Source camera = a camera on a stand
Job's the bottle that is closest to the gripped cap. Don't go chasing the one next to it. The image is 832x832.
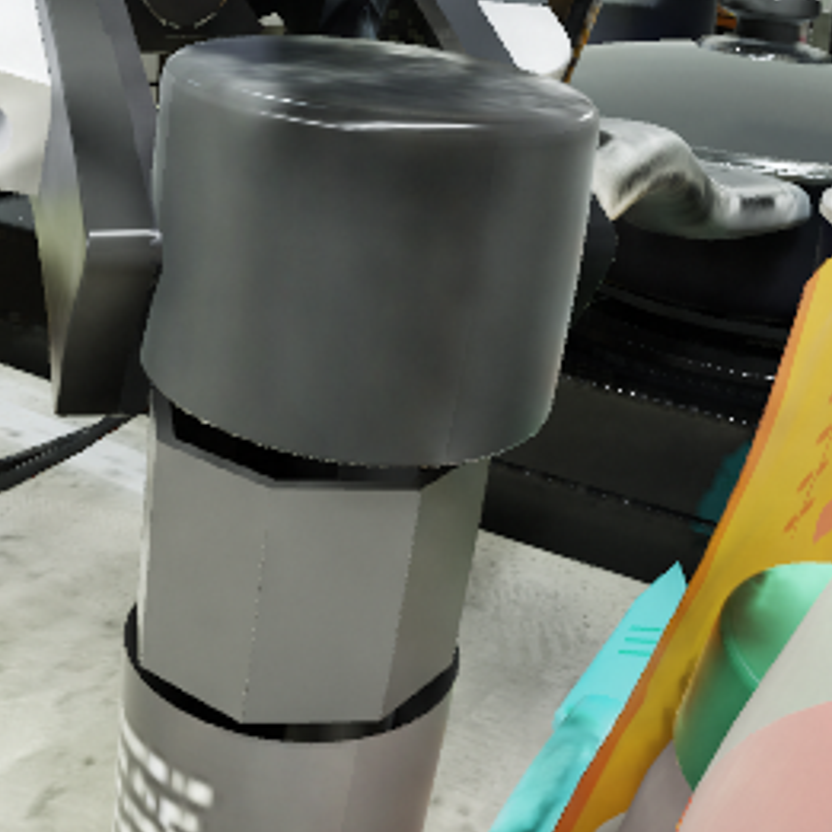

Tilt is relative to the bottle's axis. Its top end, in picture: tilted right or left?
right

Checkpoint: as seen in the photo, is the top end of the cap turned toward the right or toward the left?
right

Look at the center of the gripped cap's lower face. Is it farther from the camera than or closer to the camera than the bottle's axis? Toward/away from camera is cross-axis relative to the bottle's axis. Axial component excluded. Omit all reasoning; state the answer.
farther

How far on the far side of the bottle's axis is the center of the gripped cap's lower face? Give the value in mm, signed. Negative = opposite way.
+1.6

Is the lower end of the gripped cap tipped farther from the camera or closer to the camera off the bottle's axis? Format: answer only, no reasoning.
farther

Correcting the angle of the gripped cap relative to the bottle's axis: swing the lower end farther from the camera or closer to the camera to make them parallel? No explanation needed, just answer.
closer

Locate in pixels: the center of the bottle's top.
(316, 415)

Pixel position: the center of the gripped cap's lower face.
(344, 370)

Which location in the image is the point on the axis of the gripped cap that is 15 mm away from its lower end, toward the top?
(370, 191)

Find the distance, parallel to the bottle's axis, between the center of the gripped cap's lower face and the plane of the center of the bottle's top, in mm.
3.4 mm

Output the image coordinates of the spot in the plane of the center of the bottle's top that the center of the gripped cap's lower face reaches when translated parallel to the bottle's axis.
(340, 410)

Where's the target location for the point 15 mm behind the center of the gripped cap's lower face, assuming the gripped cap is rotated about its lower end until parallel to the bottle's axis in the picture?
(361, 187)
